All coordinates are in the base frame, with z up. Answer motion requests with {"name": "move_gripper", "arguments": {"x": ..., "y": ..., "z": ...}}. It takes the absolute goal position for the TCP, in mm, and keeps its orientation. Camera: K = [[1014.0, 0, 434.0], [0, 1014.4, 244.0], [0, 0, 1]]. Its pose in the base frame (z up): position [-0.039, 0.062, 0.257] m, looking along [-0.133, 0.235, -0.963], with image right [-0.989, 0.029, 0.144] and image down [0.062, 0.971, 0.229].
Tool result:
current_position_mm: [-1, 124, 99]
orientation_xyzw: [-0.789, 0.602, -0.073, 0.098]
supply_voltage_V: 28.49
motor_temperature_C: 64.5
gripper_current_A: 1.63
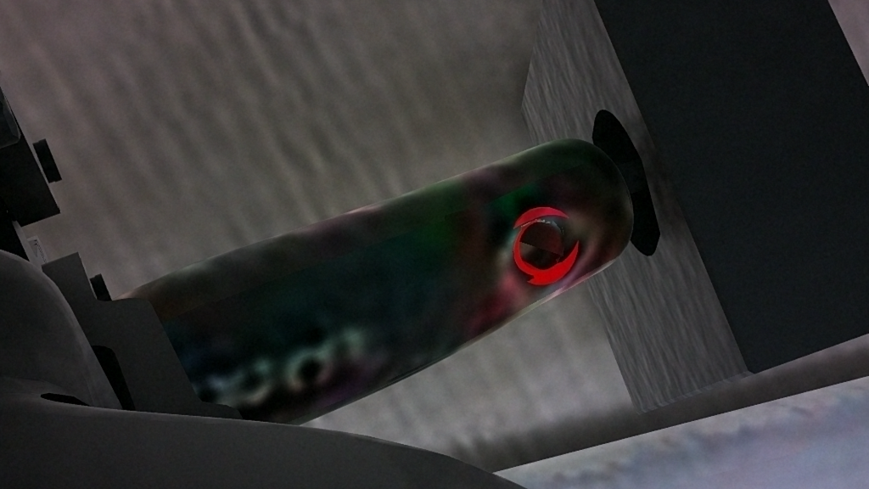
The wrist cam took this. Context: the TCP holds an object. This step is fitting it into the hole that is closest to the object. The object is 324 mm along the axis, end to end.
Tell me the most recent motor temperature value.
64.5 C
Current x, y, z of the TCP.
[-1, 124, 99]
